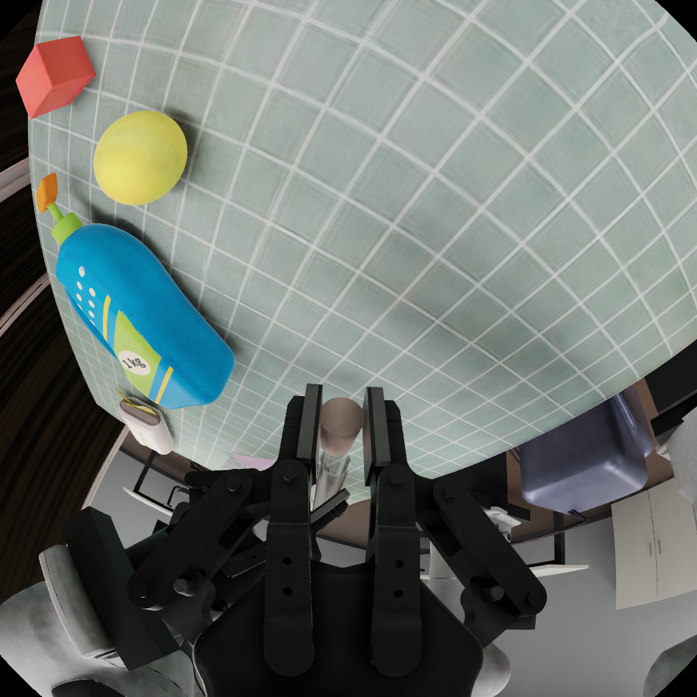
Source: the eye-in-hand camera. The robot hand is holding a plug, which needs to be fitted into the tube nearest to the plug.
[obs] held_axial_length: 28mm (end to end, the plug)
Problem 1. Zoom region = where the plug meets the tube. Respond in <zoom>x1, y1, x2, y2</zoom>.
<zoom>270, 400, 380, 510</zoom>
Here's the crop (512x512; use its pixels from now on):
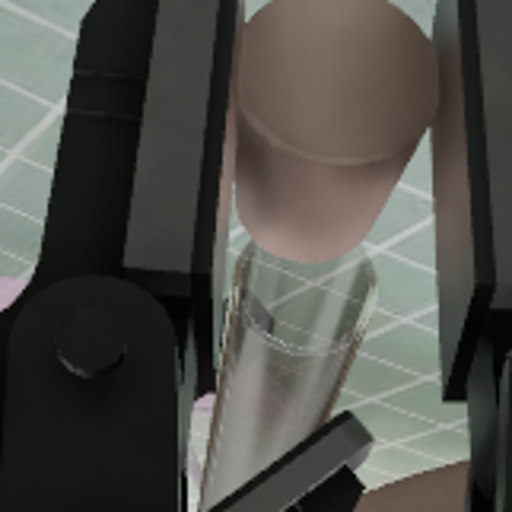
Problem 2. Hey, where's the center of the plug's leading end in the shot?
(306, 200)
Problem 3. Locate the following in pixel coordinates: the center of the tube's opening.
(305, 284)
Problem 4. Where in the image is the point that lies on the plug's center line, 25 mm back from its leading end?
(334, 84)
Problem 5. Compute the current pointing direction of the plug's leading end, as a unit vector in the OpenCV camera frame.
[-0.14, 0.68, 0.72]
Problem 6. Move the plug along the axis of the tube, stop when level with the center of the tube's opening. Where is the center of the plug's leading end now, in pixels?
(279, 310)
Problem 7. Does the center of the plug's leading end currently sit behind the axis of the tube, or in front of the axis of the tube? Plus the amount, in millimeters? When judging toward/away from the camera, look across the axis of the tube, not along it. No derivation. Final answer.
in front, 4.5 mm
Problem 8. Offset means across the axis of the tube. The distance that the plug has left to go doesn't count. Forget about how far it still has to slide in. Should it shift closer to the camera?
No
